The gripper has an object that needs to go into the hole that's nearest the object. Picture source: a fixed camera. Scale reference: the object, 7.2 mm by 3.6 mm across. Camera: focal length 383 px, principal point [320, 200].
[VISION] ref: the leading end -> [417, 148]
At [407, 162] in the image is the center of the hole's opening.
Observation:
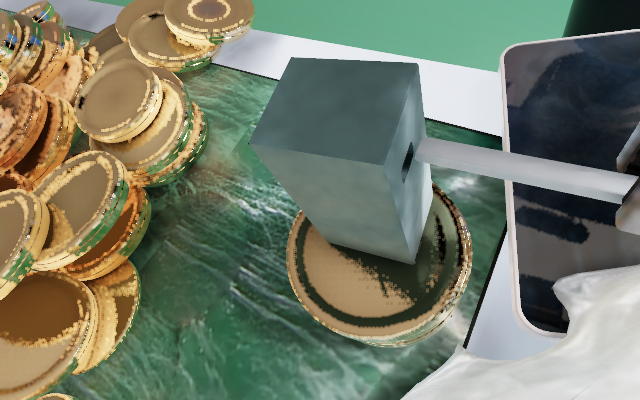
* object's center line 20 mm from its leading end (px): [495, 163]
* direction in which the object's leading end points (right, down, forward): [-0.90, -0.25, 0.37]
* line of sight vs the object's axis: 81 degrees
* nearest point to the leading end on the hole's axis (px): [413, 163]
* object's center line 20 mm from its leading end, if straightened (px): [496, 159]
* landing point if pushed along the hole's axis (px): [411, 147]

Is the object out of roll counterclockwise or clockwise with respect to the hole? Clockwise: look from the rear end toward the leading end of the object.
clockwise

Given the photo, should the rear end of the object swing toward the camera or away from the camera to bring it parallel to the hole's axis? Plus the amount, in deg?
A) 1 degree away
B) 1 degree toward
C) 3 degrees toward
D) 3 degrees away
C

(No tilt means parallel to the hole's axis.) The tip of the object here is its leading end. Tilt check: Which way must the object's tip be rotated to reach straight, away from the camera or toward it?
The tip must be rotated 3° away from the camera.

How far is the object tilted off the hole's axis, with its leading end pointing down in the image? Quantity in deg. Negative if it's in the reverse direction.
-3

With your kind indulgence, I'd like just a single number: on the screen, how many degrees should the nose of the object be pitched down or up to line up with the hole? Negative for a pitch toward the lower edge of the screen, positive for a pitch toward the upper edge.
-3°

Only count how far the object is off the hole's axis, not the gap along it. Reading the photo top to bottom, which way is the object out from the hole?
Toward the top

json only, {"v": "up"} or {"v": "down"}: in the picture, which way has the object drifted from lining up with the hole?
{"v": "up"}
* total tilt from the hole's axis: 4 degrees
